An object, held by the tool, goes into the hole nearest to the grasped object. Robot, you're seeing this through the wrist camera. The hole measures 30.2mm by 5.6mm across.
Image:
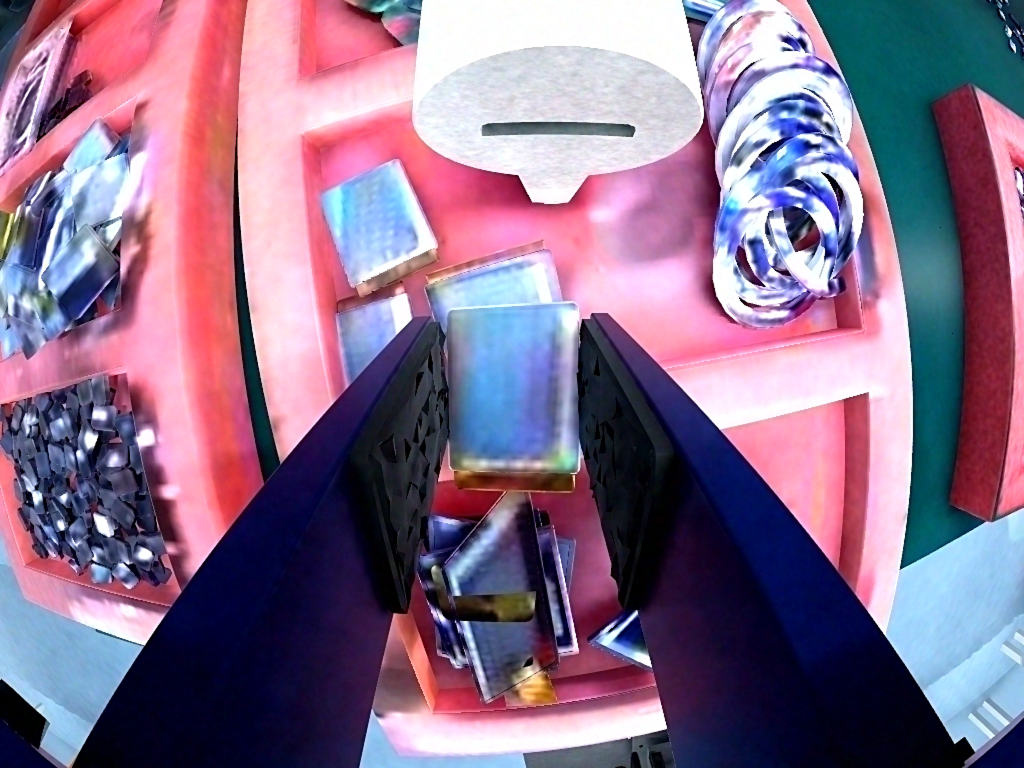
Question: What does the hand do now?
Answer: Shift the object 10 mm to the right and 12 mm nearer to the camera. Then push it straight in.
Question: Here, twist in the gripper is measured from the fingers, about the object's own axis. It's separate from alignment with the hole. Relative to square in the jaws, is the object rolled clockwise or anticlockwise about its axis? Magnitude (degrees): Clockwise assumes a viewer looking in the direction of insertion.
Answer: anticlockwise, 1.6°
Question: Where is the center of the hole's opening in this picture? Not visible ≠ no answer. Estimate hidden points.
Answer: [558, 128]
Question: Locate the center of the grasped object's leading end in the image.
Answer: [513, 301]
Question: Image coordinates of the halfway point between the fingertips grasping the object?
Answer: [512, 377]
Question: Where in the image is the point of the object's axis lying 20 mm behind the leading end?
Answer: [514, 398]
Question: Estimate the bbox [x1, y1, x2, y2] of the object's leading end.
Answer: [449, 300, 578, 303]
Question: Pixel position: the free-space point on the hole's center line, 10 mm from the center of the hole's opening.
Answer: [560, 174]
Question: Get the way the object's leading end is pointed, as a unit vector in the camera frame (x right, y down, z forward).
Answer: [-0.01, -1.00, -0.09]
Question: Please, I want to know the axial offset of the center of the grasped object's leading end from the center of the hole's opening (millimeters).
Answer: 33 mm
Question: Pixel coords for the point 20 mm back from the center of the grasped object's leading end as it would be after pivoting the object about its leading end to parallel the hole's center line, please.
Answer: [514, 398]
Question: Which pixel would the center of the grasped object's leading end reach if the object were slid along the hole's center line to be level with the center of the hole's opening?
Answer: [512, 152]
